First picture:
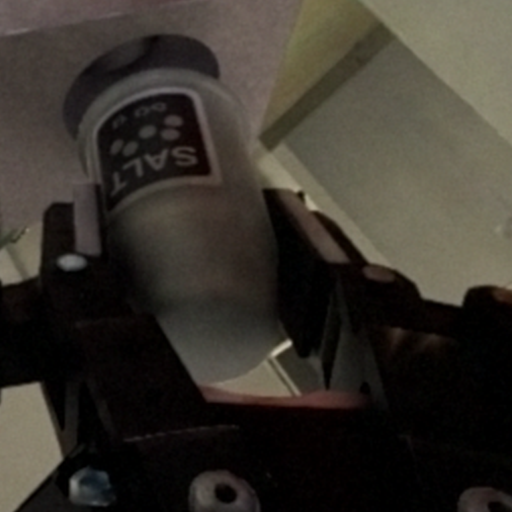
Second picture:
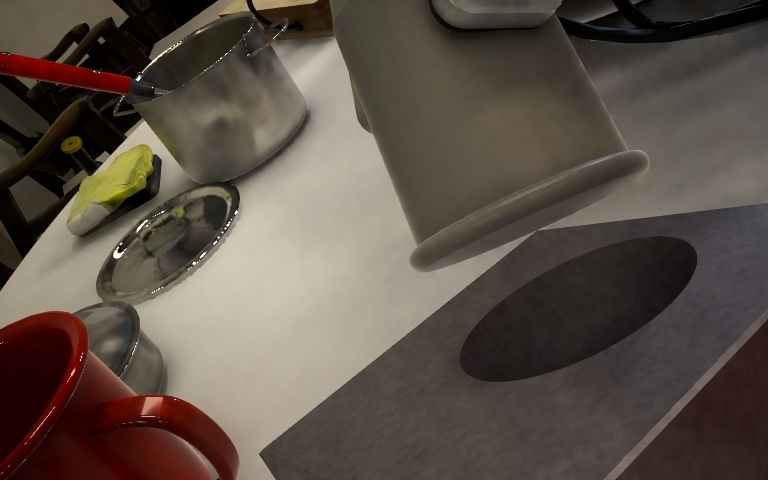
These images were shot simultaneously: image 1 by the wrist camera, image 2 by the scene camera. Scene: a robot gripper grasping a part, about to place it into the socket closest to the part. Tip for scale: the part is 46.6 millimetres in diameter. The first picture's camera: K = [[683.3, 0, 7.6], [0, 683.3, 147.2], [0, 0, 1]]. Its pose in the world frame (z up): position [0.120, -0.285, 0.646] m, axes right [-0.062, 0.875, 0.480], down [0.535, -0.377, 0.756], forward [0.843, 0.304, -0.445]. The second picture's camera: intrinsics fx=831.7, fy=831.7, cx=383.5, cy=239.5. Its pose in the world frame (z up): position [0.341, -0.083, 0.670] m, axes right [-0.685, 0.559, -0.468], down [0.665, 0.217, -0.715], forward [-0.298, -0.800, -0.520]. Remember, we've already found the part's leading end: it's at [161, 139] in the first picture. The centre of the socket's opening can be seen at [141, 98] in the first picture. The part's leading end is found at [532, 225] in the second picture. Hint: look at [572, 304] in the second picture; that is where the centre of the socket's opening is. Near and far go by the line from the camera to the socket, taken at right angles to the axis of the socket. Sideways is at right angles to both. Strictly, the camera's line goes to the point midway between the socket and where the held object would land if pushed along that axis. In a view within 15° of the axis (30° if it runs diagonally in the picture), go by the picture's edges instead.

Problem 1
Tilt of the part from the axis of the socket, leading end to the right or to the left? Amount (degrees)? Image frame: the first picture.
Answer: 7° right

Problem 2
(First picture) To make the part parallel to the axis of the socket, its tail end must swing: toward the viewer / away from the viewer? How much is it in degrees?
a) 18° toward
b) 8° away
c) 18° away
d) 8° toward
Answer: c

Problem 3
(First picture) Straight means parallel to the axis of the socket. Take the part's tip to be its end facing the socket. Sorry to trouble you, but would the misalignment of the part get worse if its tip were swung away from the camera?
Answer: Yes

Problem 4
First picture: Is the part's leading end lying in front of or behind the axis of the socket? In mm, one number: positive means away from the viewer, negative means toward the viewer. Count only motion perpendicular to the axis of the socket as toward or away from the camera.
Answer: -0.4

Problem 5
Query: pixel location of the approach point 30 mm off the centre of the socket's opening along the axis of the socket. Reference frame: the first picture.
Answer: [177, 176]

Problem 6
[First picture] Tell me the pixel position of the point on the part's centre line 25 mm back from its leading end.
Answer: [173, 196]

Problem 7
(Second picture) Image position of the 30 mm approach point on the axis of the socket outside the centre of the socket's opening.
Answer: [496, 165]

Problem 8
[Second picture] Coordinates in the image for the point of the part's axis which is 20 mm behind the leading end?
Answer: [487, 127]

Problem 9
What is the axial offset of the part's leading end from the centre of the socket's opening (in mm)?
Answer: 16.9

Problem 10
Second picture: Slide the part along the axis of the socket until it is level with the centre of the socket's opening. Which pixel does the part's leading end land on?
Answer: [574, 302]

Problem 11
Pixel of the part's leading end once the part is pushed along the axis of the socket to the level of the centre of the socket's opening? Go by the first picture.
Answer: [141, 97]
